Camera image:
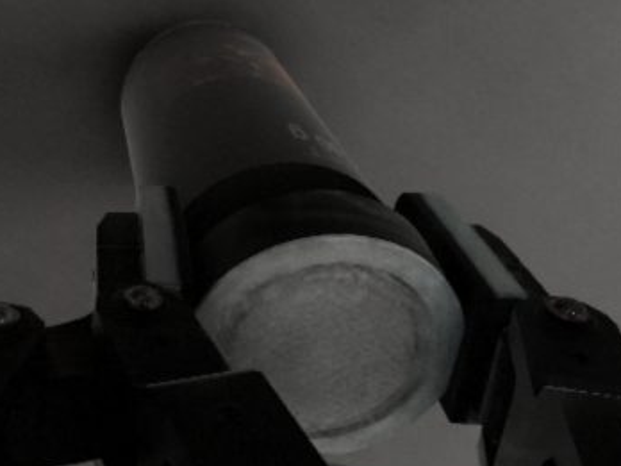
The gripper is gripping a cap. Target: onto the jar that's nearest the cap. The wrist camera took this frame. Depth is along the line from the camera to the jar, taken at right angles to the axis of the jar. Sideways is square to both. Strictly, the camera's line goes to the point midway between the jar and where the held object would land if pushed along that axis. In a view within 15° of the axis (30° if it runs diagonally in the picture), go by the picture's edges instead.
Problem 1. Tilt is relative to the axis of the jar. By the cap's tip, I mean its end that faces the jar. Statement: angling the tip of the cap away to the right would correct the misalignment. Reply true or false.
false
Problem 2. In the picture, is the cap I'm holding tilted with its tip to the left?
No
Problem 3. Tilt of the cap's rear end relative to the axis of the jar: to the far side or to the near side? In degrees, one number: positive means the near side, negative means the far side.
-5
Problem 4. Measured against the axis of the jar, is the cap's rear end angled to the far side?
Yes
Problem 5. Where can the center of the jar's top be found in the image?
(278, 275)
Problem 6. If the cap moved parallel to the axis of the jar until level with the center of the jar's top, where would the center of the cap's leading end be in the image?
(289, 275)
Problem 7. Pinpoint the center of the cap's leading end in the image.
(302, 302)
